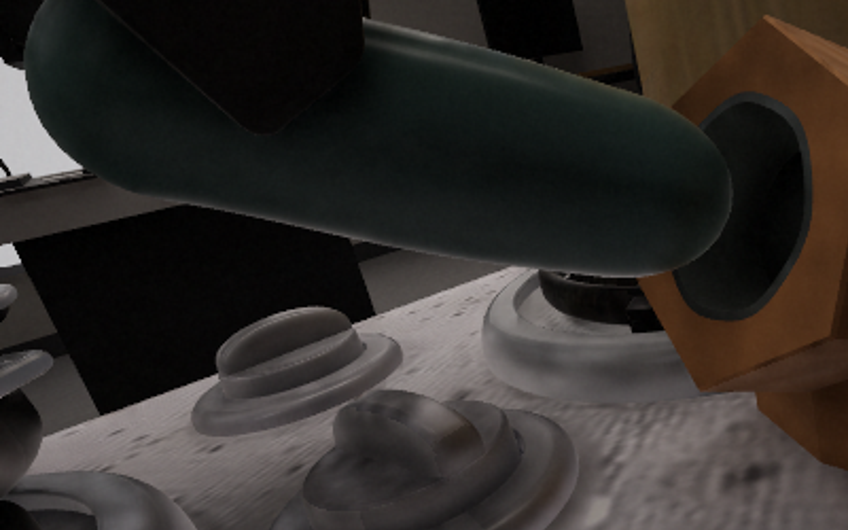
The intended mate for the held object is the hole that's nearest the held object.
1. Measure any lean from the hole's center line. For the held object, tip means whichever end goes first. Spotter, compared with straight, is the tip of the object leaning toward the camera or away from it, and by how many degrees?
Toward the camera, 11°
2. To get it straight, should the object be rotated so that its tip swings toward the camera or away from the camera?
Away from the camera
